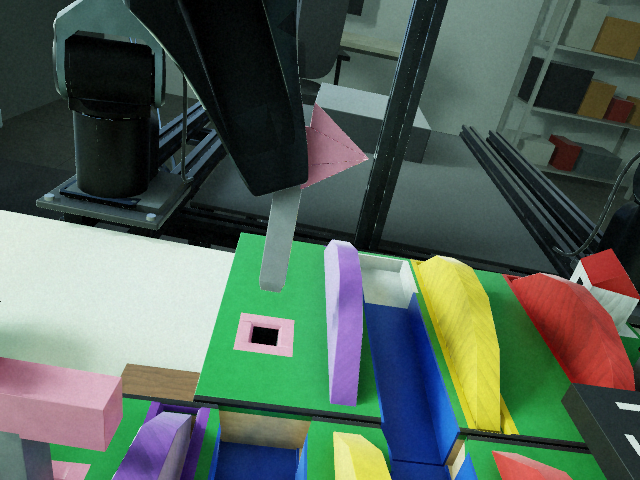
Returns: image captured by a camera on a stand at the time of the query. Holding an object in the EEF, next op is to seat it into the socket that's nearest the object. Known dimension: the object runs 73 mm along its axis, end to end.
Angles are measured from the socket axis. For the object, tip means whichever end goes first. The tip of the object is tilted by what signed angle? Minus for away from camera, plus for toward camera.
+14°
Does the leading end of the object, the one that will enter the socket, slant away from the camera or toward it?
toward
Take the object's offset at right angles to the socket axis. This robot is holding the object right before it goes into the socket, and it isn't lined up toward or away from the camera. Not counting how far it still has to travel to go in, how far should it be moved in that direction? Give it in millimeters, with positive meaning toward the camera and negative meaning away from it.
-3 mm
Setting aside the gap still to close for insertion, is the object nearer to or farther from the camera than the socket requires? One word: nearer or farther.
nearer
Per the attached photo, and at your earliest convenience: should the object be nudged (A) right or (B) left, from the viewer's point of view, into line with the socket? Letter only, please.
A
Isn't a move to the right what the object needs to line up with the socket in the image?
Yes
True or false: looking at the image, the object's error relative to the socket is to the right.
False
